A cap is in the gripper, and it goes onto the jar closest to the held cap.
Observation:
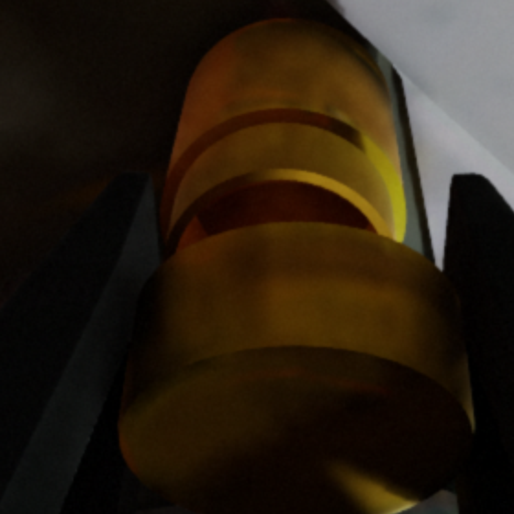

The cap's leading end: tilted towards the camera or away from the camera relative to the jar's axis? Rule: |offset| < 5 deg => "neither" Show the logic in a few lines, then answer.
Leading end at (299,325)
10 mm back along its center line: (296,436)
If it were straight, that would be at (297,407)
The difference has a component of 34.4 px away from the camera
At about 10.29 px/mm, that's 34.4 / 10.29 = 3.3 mm
Its tail end leans asin(3.3 / 10) = 19° that way, so its leading end points towards the camera
So: towards
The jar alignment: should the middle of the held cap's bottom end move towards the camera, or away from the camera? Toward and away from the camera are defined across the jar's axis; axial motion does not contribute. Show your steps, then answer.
Leading end at (299,325), jar at (280,274)
Gap along the axis ≈ 16.8 mm
Pushed straight on, it lands at (301,217)
Its miss has a component of 56.9 px towards the camera
Scale that way ≈ 8.48 px/mm
Offset = 56.9 / 8.48 = 6.7 mm
So: away
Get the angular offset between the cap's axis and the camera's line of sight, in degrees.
57
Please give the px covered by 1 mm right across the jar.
9.7
